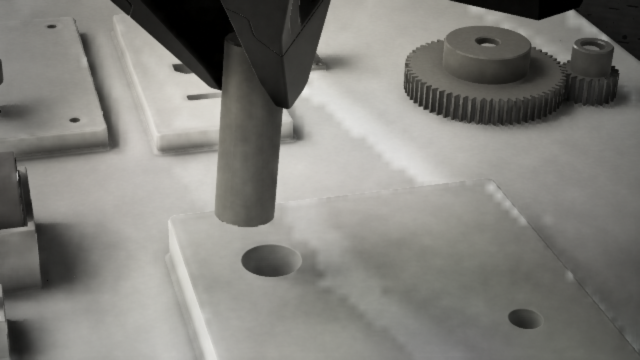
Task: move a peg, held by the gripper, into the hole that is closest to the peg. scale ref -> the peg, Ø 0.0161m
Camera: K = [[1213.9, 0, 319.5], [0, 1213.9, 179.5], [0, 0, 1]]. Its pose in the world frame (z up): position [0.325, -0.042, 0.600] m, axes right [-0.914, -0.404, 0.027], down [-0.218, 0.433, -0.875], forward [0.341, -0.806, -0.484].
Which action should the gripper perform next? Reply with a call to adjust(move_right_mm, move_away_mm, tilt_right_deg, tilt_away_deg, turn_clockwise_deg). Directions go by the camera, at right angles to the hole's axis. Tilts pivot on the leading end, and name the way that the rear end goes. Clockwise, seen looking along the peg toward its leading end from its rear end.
adjust(7.5, 7.7, -4, -7, 0)
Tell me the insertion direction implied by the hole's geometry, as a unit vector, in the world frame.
[0.00, 0.00, -1.00]
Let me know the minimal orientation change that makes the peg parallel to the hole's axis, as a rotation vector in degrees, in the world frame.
[-8, 0, 0]
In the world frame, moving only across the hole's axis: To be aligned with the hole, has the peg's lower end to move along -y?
Yes
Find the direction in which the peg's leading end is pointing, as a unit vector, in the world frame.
[0.01, 0.13, -0.99]
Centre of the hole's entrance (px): (271, 260)
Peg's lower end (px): (244, 215)
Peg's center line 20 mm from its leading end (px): (249, 146)
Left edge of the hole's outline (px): (241, 260)
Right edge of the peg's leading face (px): (274, 217)
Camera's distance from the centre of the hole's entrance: 34.4 cm
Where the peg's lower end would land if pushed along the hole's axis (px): (244, 275)
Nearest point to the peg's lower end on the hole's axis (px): (272, 201)
